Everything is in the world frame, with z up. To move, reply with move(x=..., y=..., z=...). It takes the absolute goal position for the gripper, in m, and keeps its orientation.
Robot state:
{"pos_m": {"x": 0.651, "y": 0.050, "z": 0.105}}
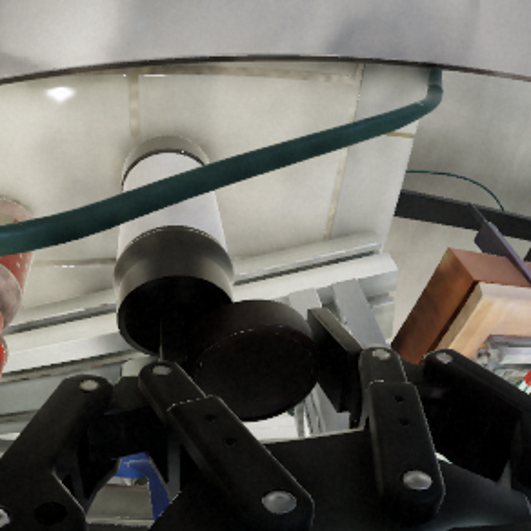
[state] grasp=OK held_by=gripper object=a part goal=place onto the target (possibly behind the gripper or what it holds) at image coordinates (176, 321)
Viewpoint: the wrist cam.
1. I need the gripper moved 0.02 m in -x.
move(x=0.631, y=0.050, z=0.105)
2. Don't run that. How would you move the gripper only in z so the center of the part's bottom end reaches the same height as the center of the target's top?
move(x=0.651, y=0.050, z=0.099)
